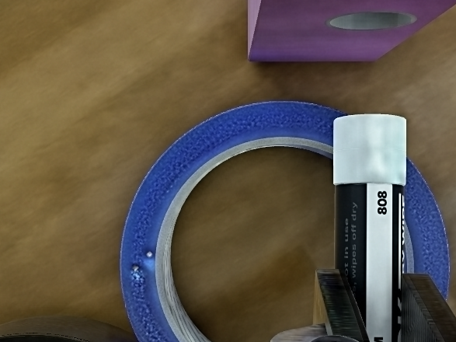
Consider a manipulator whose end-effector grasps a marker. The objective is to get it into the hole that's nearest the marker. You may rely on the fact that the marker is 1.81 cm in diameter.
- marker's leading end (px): [369, 119]
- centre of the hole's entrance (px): [370, 21]
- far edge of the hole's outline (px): [370, 29]
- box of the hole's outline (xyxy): [329, 12, 411, 29]
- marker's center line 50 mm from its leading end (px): [368, 318]
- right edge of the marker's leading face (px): [406, 119]
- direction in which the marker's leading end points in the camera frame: [0.02, -1.00, 0.07]
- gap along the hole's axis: 24.5 mm
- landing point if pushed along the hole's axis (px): [369, 23]
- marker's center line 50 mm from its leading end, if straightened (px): [369, 314]
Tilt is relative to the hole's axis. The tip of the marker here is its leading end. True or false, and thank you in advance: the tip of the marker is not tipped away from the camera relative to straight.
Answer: False
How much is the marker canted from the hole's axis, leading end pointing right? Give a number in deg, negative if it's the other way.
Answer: 0
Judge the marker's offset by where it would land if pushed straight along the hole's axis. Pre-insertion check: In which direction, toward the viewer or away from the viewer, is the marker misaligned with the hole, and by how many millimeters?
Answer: Away from the viewer, 2.3 mm
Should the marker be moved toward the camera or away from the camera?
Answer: toward the camera
